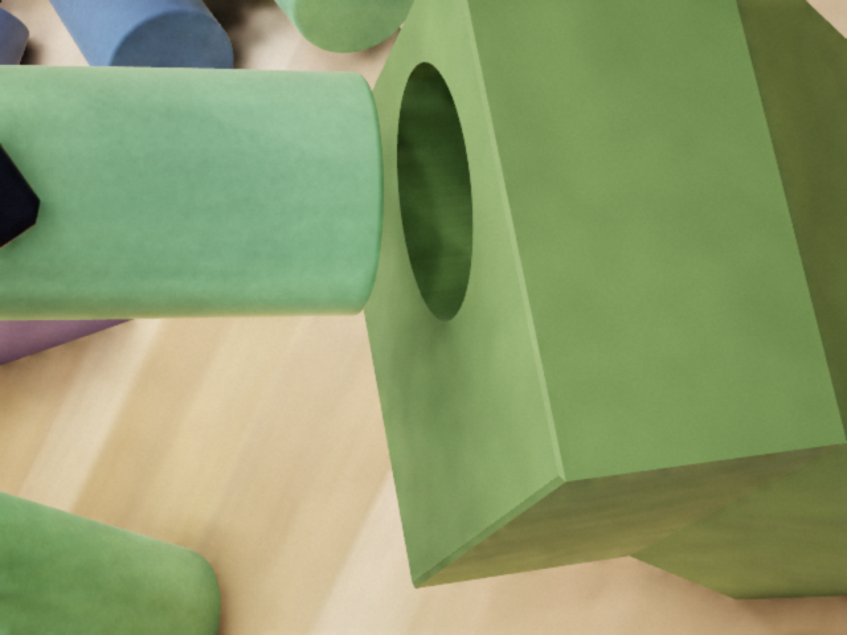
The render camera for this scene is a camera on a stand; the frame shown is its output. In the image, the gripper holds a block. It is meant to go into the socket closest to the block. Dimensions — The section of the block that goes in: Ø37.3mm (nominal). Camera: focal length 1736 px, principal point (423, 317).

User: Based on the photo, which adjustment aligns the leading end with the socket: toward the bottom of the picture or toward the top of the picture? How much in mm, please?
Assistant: Down, 1 mm

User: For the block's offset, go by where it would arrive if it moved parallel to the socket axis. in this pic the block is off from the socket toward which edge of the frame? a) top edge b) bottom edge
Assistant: a

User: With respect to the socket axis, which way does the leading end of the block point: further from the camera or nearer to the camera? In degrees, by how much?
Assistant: Nearer, 1.4 degrees

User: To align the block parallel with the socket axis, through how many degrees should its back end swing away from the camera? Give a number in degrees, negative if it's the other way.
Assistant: -1.4

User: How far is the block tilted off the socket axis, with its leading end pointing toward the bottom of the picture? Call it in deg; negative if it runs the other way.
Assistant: +5.5

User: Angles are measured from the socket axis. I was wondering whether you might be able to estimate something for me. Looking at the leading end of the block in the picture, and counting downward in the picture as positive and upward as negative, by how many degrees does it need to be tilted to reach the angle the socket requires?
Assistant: -5.5°
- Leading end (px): (358, 194)
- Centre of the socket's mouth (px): (432, 192)
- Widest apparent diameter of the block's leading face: 243 px
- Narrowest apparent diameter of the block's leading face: 52 px
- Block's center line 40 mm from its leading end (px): (93, 191)
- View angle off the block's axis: 77.6 degrees
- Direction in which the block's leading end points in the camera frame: [0.97, -0.01, 0.25]
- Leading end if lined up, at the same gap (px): (359, 199)
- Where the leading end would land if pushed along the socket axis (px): (431, 188)
